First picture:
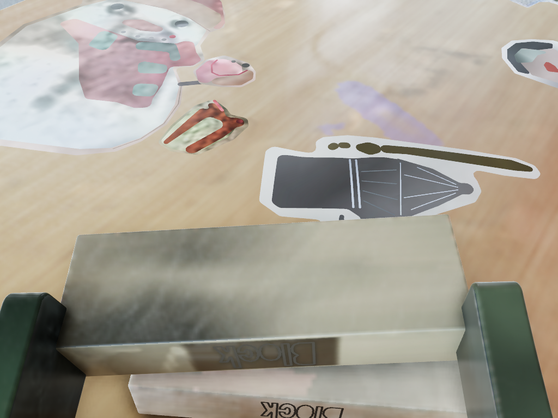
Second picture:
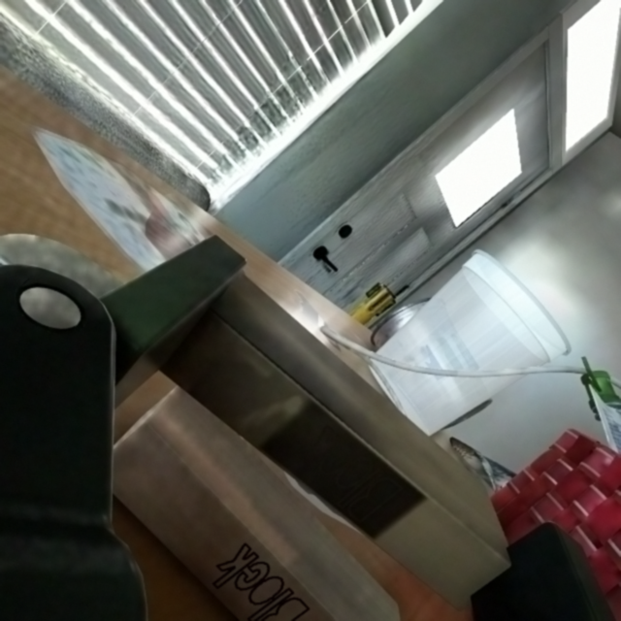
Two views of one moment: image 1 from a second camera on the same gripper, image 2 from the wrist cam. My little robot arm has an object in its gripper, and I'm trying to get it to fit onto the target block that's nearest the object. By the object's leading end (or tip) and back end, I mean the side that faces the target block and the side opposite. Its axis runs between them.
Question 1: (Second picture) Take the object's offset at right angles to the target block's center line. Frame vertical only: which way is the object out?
Toward the top
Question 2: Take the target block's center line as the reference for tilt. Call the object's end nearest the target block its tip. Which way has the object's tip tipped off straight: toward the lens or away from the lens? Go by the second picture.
Away from the lens, by 8°.
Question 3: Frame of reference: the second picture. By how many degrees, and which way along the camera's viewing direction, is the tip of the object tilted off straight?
8° away from the camera
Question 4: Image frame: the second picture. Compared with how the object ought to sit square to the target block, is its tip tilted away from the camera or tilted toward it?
Away from the camera
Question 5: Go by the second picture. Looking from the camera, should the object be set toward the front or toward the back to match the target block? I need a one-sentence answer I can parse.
It should be set toward the back.
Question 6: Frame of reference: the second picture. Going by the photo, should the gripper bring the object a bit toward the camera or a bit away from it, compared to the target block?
A bit away from the camera, 3.7 mm.
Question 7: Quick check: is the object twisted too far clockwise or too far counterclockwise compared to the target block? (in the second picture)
counterclockwise
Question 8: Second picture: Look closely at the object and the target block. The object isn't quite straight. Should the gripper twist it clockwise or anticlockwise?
clockwise
